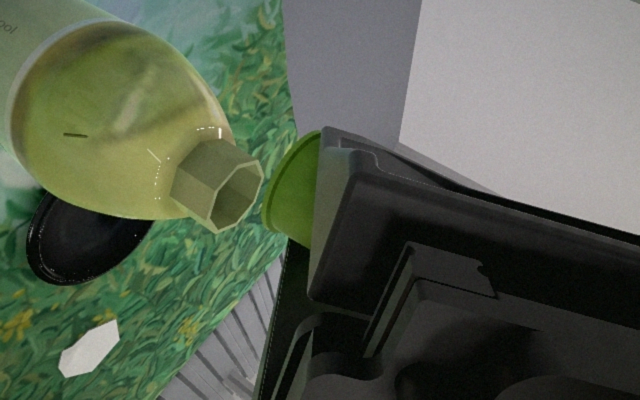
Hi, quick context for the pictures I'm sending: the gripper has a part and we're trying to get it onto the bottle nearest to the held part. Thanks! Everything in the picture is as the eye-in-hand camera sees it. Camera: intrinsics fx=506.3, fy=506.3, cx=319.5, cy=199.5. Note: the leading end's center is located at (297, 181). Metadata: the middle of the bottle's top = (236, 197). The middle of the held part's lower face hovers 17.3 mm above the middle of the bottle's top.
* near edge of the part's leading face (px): (277, 165)
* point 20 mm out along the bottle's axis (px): (287, 229)
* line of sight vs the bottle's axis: 63°
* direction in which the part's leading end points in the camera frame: [-0.81, -0.47, 0.34]
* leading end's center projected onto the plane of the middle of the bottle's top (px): (251, 154)
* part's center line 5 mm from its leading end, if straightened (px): (311, 189)
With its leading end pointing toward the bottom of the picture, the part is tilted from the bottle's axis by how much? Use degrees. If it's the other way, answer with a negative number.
+1
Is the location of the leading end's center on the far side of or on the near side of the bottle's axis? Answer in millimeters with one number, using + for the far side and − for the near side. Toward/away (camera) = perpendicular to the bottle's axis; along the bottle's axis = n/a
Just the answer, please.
-6.7
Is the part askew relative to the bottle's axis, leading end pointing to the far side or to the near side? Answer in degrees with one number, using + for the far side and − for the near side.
+1
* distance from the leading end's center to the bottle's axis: 15.3 mm
